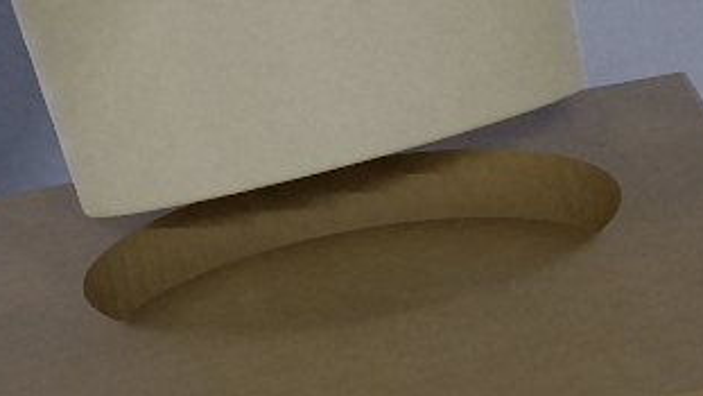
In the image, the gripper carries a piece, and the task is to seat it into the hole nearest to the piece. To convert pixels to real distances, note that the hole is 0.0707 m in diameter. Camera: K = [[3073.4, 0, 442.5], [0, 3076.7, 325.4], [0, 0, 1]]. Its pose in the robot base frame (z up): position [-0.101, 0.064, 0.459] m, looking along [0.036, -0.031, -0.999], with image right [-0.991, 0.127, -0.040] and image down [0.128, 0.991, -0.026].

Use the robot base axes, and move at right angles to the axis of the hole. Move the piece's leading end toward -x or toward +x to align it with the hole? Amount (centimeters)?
0.0 cm
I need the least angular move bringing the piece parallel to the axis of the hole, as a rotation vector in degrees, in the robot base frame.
[-11, -2, -5]
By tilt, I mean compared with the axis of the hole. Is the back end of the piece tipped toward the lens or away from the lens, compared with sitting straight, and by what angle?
Away from the lens, 11°
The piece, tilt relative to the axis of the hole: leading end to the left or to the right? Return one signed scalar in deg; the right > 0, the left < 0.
+4
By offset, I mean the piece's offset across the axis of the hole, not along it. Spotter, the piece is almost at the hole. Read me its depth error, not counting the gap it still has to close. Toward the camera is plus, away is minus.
-6 mm
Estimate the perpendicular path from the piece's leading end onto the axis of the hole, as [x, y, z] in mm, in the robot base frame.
[-0.3, 2.2, 6.0]
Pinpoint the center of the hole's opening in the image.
(351, 234)
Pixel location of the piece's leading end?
(337, 149)
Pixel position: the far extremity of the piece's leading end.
(337, 132)
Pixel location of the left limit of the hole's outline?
(82, 284)
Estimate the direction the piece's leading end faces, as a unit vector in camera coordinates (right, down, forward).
[0.25, 0.96, 0.13]
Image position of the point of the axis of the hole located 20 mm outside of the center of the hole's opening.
(324, 87)
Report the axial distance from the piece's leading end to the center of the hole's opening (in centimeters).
1.0
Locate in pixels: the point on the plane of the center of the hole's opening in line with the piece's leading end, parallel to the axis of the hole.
(350, 220)
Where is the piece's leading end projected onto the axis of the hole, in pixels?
(338, 162)
